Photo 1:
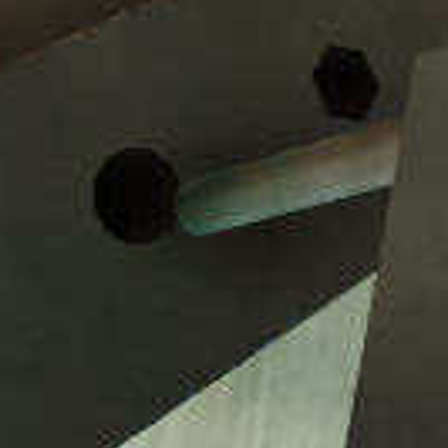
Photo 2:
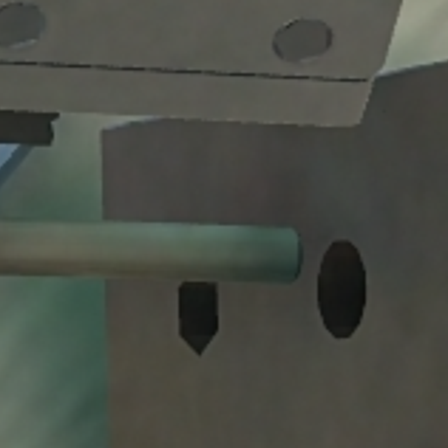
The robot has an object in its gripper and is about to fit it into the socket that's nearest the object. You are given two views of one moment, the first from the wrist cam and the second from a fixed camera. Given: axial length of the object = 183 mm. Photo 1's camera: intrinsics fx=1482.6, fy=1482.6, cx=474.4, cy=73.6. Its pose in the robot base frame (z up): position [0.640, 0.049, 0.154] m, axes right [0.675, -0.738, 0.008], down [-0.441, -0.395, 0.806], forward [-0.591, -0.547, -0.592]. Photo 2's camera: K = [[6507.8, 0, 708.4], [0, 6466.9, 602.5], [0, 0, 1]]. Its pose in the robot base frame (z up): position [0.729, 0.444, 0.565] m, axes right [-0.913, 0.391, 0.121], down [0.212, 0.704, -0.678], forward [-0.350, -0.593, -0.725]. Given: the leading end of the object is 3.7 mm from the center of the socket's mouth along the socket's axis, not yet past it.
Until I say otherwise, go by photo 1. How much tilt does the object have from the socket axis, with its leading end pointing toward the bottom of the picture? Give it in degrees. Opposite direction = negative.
0
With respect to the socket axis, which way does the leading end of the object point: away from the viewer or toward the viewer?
Toward
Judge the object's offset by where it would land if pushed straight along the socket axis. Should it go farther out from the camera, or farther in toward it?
Farther in toward the camera, 4.0 mm.
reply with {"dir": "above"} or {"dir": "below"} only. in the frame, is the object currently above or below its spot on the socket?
{"dir": "below"}
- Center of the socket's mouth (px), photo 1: (138, 195)
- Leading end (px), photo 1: (191, 209)
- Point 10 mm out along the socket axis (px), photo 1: (183, 182)
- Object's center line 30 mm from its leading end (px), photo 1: (394, 151)
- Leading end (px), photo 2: (296, 256)
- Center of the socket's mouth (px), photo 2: (341, 289)
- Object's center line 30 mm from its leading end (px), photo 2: (29, 247)
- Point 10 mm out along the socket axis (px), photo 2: (261, 288)
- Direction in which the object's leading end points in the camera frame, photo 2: [0.94, 0.02, 0.33]
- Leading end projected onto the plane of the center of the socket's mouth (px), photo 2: (326, 256)
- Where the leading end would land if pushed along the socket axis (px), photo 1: (175, 213)
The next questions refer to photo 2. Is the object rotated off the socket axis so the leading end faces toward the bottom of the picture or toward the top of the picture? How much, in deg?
Down, 1°
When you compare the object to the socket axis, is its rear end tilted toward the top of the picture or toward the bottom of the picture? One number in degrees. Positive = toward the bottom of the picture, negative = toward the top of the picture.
-1
